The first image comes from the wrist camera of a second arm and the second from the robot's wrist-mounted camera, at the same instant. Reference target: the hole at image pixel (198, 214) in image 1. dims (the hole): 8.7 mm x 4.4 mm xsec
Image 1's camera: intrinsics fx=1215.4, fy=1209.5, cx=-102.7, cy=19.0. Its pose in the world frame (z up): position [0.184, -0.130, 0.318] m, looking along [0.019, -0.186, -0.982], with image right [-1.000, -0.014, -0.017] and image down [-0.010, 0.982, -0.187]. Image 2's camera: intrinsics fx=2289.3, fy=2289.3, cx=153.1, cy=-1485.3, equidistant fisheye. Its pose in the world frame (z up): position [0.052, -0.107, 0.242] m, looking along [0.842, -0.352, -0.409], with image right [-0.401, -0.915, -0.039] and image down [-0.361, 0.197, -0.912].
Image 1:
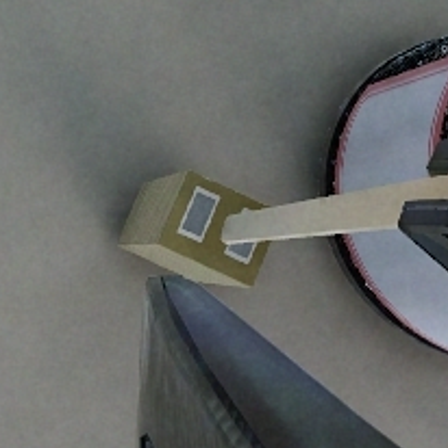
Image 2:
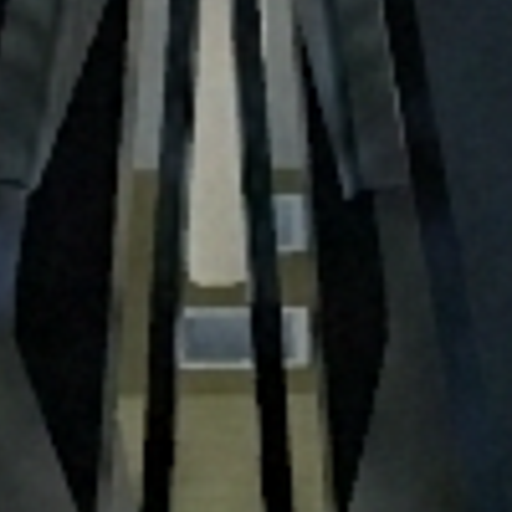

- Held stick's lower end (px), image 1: (225, 230)
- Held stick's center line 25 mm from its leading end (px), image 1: (255, 225)
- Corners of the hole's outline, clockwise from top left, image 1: (197, 191), (216, 200), (200, 237), (181, 228)
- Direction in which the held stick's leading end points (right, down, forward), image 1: [0.04, 0.20, 0.98]
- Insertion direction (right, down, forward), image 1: [0.02, 0.19, 0.98]
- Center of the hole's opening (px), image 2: (237, 224)
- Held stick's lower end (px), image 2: (225, 277)
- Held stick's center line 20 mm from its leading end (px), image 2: (223, 177)
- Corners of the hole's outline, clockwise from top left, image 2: (183, 202), (290, 200), (292, 245), (183, 248)
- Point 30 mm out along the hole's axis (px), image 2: (232, 71)
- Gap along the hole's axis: 2 mm
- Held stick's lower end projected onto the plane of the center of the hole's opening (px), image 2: (225, 287)
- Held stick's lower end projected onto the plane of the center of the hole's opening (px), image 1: (223, 230)

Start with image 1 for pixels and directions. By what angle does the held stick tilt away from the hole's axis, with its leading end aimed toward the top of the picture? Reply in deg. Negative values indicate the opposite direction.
-1

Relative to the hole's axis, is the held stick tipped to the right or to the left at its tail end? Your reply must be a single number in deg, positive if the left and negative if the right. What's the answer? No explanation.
1

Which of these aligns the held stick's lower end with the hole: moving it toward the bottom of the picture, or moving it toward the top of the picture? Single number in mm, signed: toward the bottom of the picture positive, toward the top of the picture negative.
-3

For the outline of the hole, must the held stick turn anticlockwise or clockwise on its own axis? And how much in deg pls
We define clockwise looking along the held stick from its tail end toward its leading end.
8° clockwise

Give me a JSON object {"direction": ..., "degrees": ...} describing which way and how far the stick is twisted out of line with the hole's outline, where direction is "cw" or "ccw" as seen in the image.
{"direction": "ccw", "degrees": 8}

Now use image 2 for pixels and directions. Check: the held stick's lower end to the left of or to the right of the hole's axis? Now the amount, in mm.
1 mm left

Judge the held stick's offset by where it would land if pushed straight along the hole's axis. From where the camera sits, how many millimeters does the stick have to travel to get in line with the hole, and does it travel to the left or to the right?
1 mm, to the right
